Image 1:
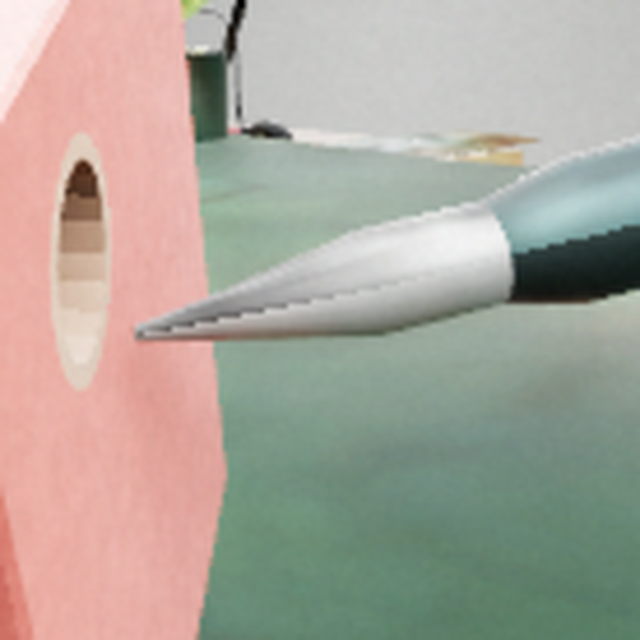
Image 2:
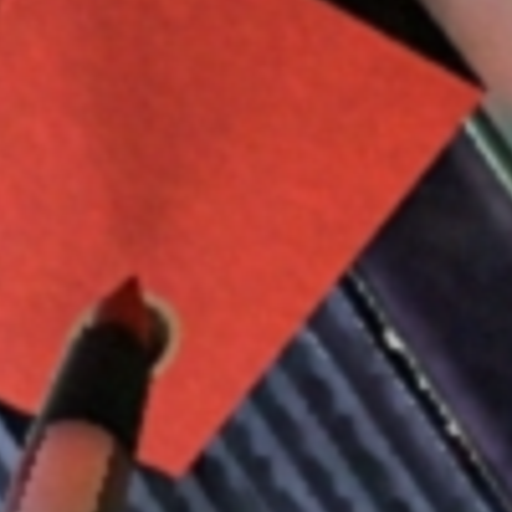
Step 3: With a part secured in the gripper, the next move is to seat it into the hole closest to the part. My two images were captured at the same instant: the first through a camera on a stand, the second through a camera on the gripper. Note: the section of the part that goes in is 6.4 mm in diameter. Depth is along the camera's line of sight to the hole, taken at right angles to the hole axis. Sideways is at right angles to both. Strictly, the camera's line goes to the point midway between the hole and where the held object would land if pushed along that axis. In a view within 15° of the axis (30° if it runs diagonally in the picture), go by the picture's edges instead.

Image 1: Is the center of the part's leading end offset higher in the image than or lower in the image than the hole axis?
Lower
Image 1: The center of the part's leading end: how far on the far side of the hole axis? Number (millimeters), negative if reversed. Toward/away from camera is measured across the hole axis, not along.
8.4
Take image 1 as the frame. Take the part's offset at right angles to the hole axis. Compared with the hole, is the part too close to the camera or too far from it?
Too far
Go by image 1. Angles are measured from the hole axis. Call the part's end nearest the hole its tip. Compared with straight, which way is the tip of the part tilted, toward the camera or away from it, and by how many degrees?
Toward the camera, 19.7°
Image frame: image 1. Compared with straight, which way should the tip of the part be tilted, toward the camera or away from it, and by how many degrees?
Away from the camera, 19.7°
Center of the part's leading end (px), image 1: (134, 334)
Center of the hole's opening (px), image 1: (83, 261)
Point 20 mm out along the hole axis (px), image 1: (464, 261)
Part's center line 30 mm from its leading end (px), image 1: (595, 226)
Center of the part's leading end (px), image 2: (133, 278)
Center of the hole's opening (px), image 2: (124, 341)
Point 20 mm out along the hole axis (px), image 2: (165, 440)
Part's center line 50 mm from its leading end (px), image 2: (81, 454)
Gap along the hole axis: 1.1 mm
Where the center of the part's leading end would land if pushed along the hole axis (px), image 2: (131, 273)
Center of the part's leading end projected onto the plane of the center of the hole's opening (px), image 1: (115, 334)
